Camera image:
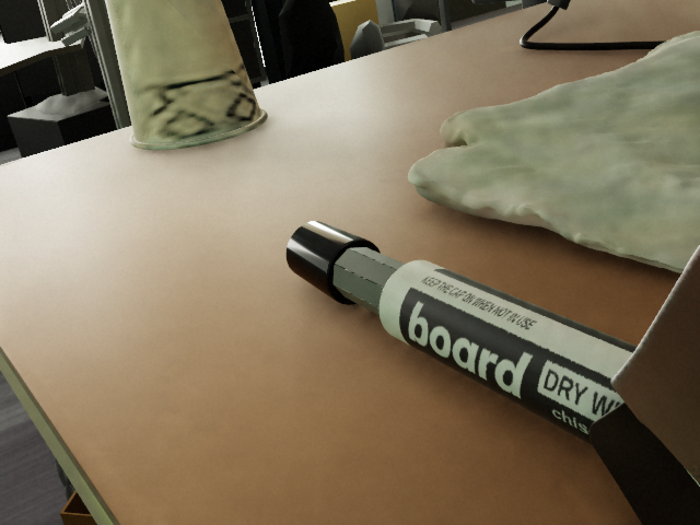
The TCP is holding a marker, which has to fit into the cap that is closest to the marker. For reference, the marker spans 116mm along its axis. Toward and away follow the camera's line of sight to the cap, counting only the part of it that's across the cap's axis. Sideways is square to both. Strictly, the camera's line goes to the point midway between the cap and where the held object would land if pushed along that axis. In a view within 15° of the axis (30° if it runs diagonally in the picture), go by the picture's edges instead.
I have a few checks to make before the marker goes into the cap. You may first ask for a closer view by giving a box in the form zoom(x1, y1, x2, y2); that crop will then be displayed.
zoom(300, 180, 490, 370)
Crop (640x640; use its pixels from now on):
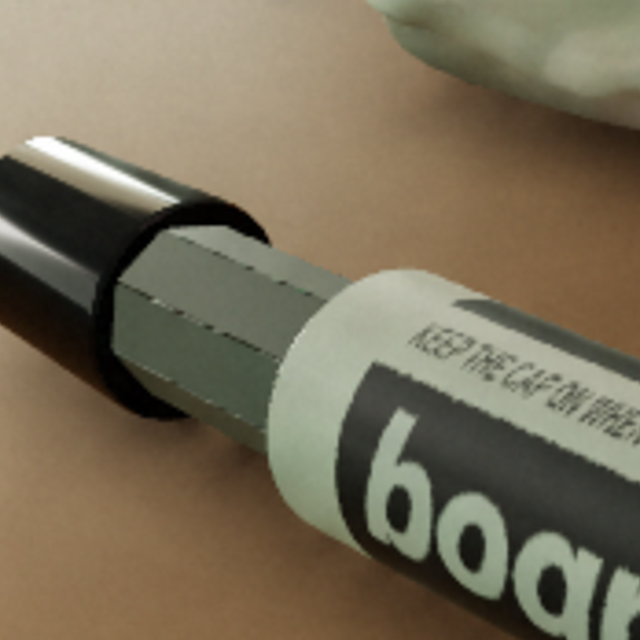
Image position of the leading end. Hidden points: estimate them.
(186, 309)
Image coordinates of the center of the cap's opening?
(189, 311)
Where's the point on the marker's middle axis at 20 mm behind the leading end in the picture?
(336, 380)
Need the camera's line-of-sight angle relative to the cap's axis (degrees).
36.1°
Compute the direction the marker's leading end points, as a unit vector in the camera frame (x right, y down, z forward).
[-0.51, -0.23, 0.83]
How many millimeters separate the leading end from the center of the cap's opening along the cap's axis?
3.3 mm
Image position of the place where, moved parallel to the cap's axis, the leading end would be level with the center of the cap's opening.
(164, 298)
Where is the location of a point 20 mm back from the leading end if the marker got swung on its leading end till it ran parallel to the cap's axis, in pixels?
(338, 388)
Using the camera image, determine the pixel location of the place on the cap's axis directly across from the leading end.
(212, 323)
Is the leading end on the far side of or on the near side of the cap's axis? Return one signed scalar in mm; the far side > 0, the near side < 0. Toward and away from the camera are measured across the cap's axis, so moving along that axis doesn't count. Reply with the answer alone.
-2.7
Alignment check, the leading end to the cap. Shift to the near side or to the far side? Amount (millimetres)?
far side, 2.7 mm
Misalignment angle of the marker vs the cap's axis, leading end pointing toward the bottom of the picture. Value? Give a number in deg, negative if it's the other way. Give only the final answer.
+1.3
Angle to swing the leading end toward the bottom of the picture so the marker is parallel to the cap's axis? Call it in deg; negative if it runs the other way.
-1.3
